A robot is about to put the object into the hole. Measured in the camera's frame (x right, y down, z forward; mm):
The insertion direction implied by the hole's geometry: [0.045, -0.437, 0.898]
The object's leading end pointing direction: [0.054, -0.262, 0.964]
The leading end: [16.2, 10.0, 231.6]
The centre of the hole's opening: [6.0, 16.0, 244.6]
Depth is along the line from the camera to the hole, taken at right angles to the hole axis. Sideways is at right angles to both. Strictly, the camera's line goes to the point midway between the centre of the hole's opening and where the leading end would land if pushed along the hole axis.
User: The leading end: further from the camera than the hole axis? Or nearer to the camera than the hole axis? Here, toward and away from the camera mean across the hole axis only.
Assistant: Nearer

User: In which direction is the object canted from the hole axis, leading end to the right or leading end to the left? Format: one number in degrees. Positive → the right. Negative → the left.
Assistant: 0

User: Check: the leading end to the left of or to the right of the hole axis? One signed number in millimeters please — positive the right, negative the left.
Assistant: 10.7

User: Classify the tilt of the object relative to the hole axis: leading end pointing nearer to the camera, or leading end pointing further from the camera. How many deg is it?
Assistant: 11 deg further
